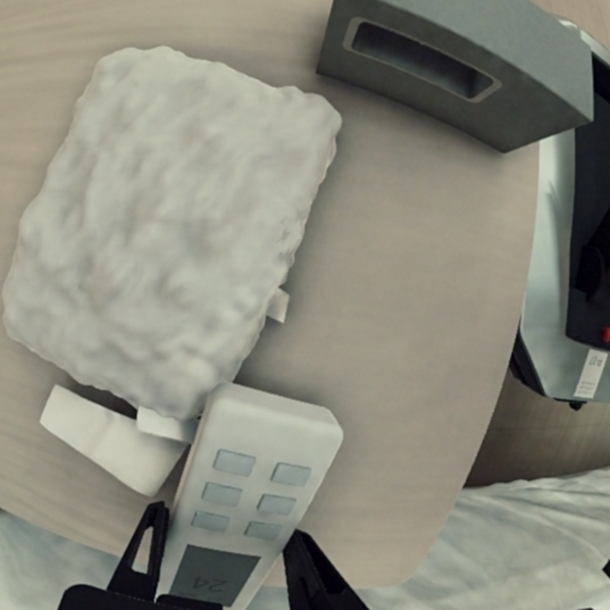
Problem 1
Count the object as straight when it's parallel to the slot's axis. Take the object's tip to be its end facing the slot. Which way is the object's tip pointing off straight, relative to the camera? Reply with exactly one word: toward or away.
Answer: away
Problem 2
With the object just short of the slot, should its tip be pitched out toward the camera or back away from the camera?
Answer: Out toward the camera
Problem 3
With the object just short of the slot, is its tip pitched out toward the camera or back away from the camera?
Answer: Back away from the camera
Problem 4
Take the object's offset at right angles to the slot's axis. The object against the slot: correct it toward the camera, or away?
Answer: toward the camera
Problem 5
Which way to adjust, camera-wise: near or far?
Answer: Near.
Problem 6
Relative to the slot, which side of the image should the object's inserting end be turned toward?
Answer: Left
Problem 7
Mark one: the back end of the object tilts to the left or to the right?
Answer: left
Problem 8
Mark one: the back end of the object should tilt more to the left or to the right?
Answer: right
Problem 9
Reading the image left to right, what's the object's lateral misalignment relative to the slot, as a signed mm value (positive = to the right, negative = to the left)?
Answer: -13 mm
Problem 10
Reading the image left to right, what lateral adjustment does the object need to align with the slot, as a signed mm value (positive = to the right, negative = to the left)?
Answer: +13 mm
